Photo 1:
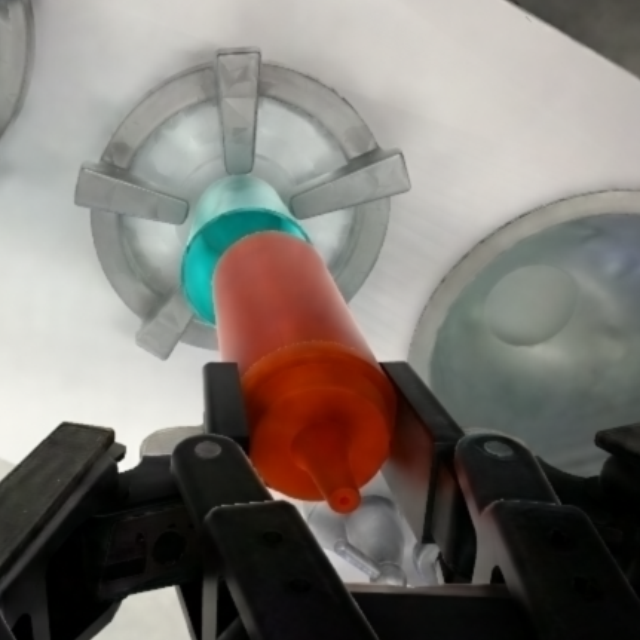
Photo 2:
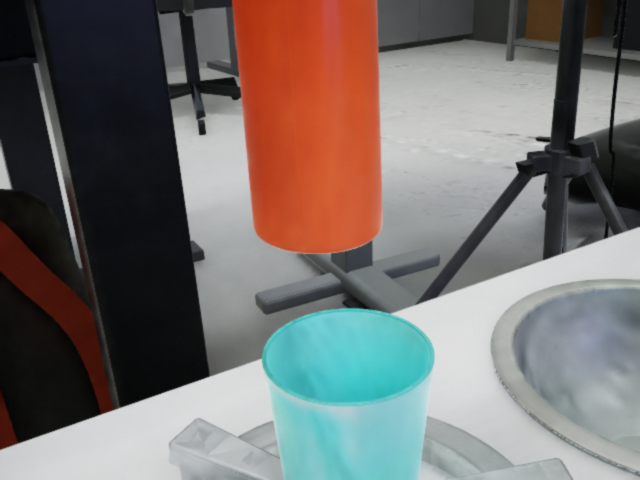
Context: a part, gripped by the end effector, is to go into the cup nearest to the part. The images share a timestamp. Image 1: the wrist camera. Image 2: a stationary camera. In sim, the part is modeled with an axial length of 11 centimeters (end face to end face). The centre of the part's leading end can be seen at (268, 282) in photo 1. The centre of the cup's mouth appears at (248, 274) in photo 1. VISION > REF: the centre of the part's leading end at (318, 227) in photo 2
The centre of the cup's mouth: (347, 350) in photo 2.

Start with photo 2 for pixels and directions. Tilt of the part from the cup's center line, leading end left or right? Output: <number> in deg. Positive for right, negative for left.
-1

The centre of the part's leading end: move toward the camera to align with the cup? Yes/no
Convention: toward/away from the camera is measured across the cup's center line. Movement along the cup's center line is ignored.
yes

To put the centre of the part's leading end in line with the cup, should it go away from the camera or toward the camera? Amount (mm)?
toward, 8.5 mm

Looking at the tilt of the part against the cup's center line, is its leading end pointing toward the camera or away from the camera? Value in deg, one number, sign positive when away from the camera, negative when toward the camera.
1
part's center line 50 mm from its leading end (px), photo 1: (284, 363)
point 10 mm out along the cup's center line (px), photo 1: (250, 284)
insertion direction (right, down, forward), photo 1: [0.05, -0.43, 0.90]
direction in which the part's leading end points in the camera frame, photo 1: [0.06, -0.45, 0.89]
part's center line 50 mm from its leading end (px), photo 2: (313, 38)
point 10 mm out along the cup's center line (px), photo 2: (346, 320)
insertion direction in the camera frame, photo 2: [0.04, 0.91, 0.41]
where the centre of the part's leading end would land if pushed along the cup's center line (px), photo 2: (323, 335)
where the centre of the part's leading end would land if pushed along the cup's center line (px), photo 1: (260, 246)
